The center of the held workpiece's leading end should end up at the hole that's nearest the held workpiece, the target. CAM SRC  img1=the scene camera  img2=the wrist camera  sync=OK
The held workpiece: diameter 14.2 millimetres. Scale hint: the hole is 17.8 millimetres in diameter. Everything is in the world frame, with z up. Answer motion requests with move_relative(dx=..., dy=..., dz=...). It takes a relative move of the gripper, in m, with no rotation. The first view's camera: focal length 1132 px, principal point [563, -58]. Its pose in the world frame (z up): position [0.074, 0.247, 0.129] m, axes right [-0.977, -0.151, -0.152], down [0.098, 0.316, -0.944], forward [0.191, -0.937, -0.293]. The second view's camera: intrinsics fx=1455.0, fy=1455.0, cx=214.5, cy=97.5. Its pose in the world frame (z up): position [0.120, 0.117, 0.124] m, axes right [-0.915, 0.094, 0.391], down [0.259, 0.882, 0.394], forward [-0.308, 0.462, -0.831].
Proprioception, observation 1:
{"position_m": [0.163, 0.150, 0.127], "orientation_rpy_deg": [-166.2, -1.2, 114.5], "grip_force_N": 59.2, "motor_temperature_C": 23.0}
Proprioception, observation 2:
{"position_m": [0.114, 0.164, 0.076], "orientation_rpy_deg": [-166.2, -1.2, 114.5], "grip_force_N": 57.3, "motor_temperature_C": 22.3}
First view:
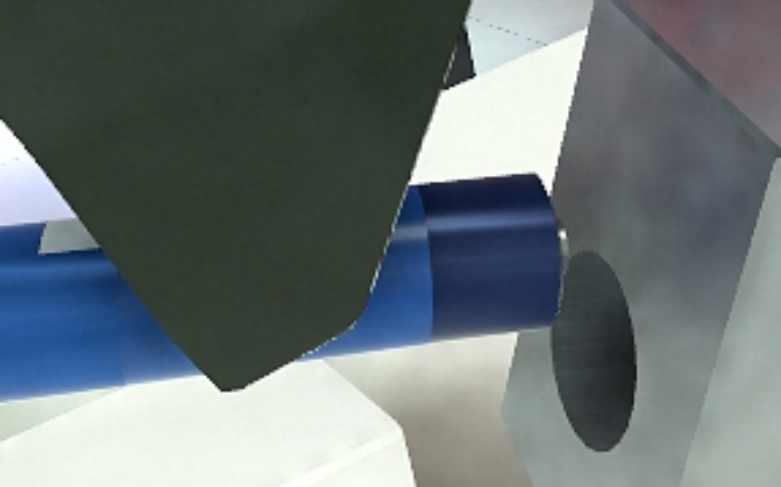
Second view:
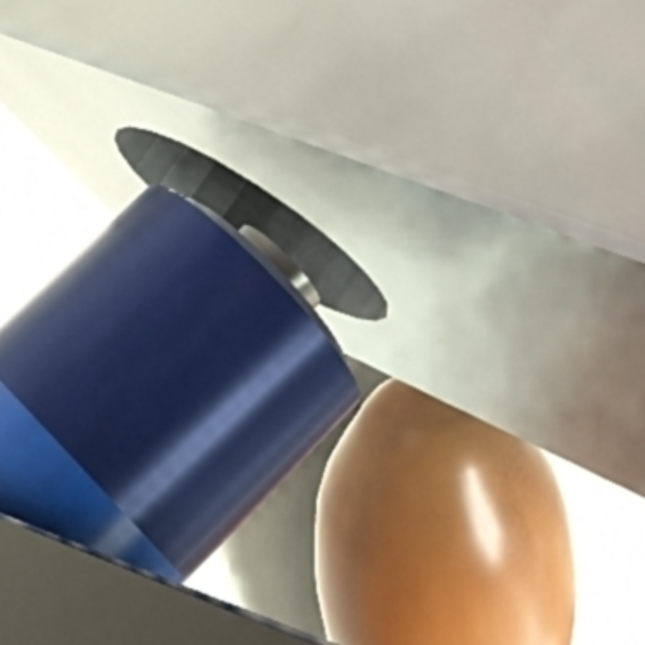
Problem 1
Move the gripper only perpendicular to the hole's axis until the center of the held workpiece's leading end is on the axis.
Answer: move_relative(dx=0.000, dy=0.005, dz=-0.008)
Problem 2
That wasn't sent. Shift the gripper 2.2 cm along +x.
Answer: move_relative(dx=0.022, dy=0.000, dz=0.000)
